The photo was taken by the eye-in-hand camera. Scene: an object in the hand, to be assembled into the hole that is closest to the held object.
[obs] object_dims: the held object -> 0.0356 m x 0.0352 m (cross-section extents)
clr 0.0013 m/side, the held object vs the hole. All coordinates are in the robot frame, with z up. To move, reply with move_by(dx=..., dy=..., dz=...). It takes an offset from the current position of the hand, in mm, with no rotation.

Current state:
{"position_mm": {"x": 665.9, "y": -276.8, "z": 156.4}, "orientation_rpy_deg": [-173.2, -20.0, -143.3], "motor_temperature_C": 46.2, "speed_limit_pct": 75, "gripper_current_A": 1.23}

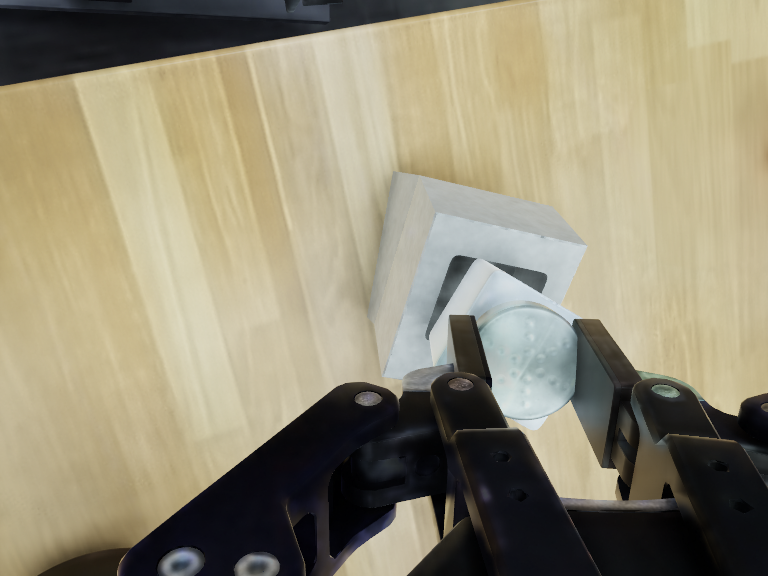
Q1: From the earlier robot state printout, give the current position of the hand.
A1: {"x": 665.9, "y": -276.8, "z": 156.4}
